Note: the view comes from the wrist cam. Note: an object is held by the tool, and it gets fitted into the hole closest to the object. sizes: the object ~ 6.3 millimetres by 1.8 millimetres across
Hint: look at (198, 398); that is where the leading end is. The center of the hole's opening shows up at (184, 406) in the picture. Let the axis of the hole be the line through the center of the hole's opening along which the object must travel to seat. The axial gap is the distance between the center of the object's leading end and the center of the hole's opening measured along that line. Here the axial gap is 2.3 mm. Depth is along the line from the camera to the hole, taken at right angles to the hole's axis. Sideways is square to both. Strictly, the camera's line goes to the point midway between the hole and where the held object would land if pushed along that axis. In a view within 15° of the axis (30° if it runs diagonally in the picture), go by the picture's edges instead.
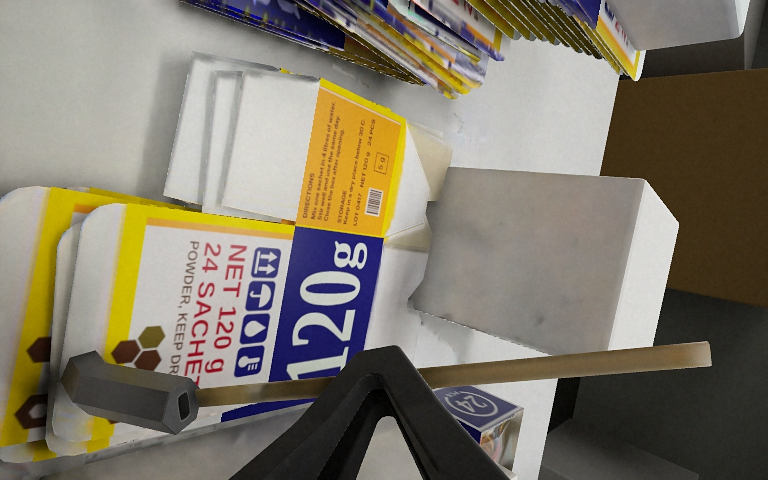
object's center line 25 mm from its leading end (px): (264, 392)
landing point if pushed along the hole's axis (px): (193, 397)
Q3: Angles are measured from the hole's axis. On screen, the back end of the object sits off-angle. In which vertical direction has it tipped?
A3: Up
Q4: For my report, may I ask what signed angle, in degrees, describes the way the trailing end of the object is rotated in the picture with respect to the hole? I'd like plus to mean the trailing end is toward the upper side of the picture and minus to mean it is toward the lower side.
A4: +12°
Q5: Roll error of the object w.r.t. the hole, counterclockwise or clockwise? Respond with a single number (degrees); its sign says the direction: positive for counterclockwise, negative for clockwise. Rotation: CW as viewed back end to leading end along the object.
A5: -1
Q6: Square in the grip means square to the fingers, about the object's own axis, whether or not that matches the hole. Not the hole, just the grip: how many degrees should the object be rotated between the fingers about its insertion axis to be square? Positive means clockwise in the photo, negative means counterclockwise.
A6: -16°
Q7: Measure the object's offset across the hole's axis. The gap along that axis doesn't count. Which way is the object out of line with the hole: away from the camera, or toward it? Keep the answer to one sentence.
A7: It is out of line away from the camera.
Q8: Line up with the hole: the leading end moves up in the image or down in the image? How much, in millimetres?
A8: 3.2 mm down
